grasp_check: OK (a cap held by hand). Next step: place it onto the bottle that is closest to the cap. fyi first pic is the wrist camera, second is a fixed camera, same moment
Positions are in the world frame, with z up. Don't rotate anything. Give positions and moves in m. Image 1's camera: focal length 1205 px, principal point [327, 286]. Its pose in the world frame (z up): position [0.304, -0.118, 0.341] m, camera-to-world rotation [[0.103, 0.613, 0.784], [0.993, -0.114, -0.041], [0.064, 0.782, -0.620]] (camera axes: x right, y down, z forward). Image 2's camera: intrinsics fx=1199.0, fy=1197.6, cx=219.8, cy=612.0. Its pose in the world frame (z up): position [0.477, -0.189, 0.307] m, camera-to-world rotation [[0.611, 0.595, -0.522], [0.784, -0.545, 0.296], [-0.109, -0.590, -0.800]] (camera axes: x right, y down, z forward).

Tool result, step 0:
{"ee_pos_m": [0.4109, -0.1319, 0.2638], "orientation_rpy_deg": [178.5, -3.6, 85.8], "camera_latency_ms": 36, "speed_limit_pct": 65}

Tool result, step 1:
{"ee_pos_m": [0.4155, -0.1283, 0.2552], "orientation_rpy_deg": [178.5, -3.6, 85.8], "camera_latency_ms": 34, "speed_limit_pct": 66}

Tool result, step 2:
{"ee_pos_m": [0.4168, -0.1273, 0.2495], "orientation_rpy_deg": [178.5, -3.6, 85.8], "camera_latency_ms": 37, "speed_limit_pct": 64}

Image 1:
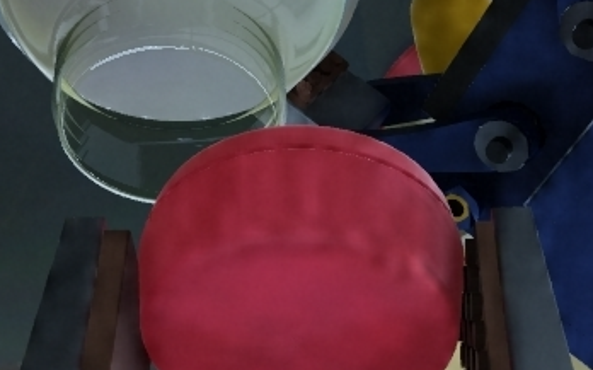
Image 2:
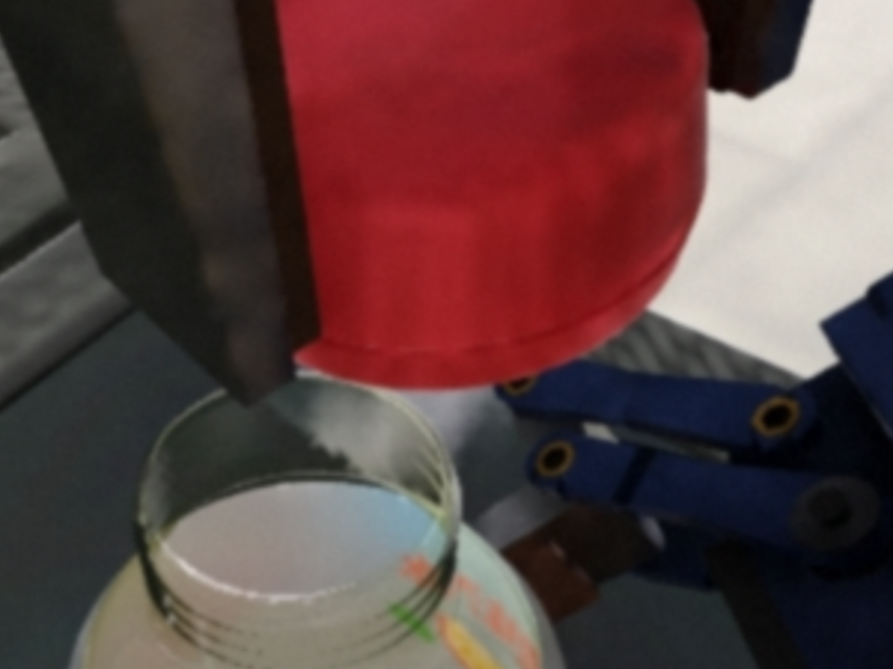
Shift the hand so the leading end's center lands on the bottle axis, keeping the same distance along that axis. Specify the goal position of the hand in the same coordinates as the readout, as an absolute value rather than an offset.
[0.4144, -0.1439, 0.2495]
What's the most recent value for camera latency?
37 ms
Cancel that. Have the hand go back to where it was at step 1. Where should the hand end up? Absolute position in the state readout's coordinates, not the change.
[0.4155, -0.1283, 0.2552]
